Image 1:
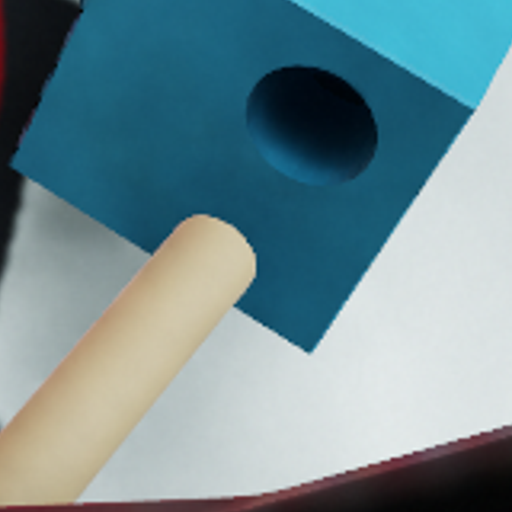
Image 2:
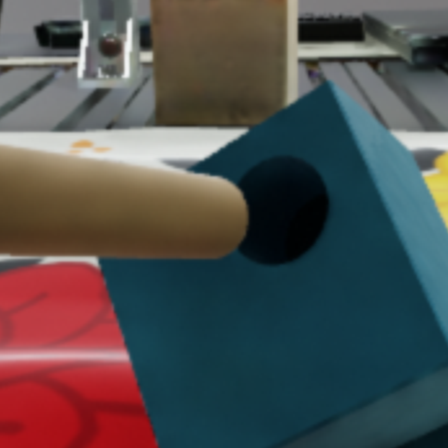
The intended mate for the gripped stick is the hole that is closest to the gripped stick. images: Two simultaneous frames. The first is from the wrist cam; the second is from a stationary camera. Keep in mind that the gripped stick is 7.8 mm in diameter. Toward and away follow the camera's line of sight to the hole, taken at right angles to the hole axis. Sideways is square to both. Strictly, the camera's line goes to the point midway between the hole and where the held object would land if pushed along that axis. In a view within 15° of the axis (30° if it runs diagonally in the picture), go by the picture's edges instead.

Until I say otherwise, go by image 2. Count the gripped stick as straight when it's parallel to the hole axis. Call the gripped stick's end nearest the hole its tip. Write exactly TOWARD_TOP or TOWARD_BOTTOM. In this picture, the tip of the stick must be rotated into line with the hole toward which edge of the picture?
TOWARD_BOTTOM
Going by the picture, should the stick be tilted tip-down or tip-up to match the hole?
tip-down
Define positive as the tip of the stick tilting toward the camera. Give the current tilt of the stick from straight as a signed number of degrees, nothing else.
-5
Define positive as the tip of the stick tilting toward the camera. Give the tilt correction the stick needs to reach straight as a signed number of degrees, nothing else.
5
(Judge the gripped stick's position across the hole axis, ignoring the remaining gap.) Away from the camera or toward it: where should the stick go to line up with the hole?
Away from it
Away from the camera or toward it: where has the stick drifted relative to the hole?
Toward it
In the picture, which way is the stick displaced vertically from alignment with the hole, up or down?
Down
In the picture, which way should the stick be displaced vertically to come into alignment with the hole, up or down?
Up
